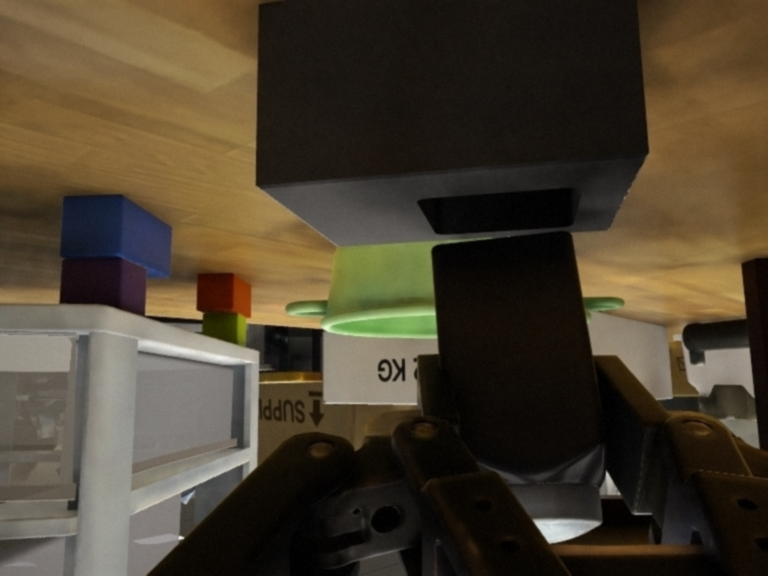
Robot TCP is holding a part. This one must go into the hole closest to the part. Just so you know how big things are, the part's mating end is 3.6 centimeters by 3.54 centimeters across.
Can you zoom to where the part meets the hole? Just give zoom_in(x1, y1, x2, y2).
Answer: zoom_in(220, 100, 660, 540)
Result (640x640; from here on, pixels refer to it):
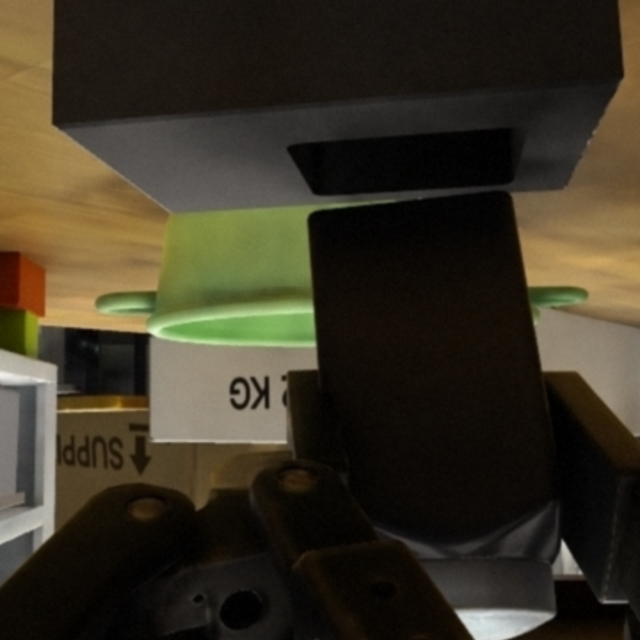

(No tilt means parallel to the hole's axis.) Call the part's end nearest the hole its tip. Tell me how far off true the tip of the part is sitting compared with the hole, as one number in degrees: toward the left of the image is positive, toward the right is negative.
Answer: 2.6°

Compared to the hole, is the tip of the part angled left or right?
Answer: Left.

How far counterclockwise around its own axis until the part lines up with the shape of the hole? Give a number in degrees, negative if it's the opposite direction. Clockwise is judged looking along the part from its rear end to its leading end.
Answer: 0.0

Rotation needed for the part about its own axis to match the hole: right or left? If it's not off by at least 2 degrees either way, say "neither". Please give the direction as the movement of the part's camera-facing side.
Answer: neither

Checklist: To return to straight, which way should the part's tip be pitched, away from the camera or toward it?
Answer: The tip should be pitched 14.8° toward the camera.

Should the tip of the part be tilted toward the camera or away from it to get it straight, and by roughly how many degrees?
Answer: Toward the camera, 14.8°

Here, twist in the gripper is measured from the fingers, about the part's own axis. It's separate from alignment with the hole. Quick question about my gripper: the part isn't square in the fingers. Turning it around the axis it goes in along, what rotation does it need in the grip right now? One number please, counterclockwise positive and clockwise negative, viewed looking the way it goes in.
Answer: -11.4°

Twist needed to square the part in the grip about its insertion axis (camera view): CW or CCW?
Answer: CW

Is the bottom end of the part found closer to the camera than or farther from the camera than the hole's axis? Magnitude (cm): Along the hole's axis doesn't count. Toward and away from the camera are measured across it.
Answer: farther, 0.88 cm

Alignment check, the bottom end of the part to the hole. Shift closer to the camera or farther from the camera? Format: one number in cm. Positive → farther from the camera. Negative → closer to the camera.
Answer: -0.88
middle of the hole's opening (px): (407,166)
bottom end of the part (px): (411,241)
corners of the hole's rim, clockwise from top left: (283,144), (529,125), (512,184), (314,196)
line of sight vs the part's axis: 64.9 degrees
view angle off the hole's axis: 75.1 degrees
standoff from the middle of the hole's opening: 1.24 cm
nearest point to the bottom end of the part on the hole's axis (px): (410,233)
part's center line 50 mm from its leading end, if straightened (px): (423,513)
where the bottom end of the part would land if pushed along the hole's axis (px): (408,178)
